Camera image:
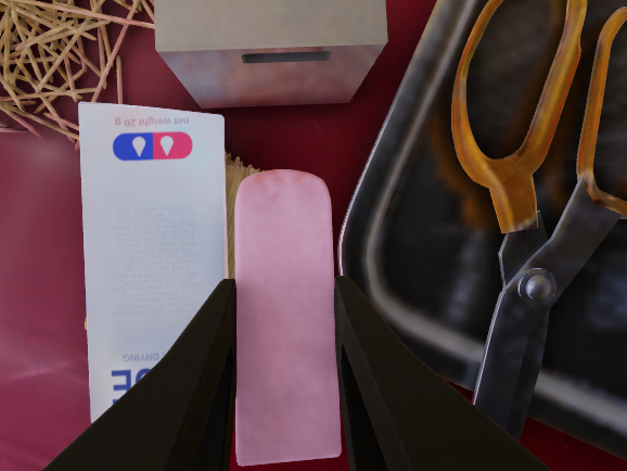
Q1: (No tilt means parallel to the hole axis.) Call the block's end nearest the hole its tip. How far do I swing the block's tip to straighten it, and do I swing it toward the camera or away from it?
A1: 6.4°, toward the camera
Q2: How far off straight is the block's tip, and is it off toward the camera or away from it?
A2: 6.4°, away from the camera
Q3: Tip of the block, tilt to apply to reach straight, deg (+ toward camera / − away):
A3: 6.4°
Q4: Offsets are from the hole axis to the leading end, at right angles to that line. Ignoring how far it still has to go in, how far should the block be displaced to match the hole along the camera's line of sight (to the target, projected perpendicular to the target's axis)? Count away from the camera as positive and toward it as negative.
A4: +11.4 mm
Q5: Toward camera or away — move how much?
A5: 11.4 mm away from the camera.
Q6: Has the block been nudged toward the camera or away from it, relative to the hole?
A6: Toward it
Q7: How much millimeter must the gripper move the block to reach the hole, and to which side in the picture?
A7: 2.6 mm to the right
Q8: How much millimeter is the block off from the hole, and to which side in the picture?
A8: 2.6 mm to the left
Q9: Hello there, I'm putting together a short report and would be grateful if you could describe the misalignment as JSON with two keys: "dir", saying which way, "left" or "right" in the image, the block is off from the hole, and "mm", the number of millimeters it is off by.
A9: {"dir": "left", "mm": 2.6}
